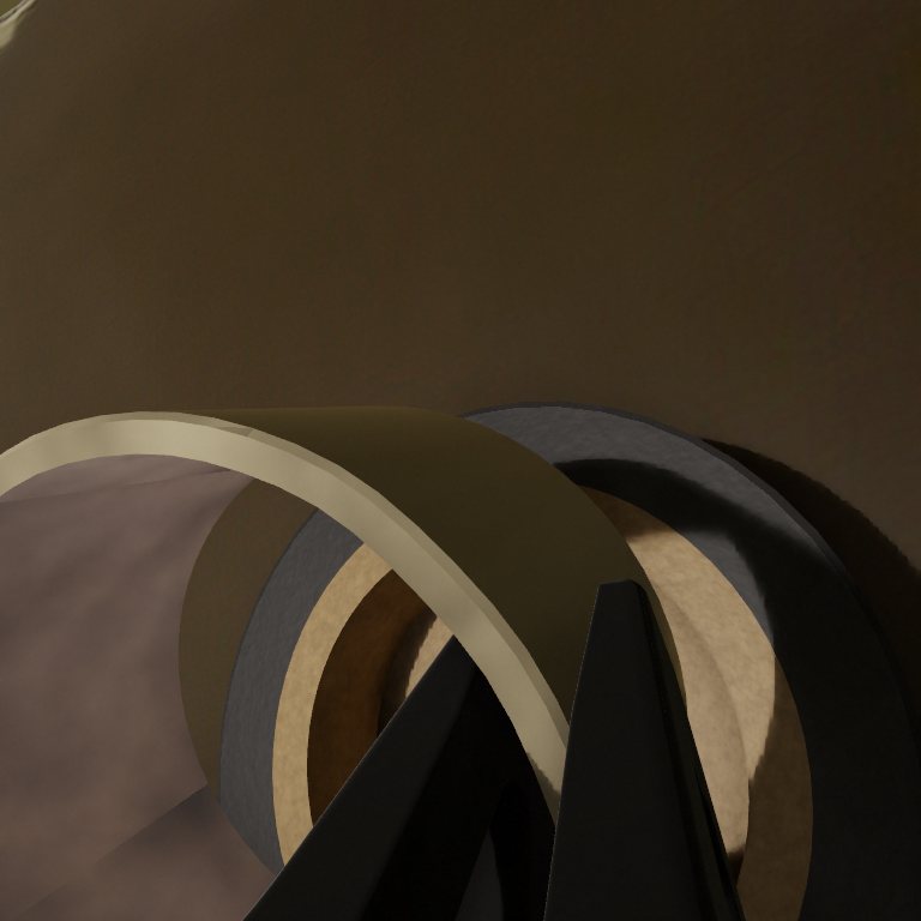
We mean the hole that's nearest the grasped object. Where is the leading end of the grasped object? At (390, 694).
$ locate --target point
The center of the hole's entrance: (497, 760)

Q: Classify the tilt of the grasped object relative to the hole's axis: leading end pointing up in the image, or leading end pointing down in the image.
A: up
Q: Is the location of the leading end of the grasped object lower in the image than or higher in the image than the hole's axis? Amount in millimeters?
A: higher, 12 mm
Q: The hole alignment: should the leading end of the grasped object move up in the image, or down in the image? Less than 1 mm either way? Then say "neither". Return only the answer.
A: down
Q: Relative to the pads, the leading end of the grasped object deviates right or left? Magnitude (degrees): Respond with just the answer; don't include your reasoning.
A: right, 1 degree
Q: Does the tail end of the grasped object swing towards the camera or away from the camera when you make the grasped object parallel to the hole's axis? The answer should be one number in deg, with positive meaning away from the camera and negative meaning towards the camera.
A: 4
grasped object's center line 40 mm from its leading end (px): (211, 836)
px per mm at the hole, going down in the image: 5.8
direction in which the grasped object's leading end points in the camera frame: [0.36, -0.08, 0.93]
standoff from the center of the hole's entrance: 38 mm
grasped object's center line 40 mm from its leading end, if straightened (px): (178, 697)
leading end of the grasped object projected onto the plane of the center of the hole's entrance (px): (501, 692)
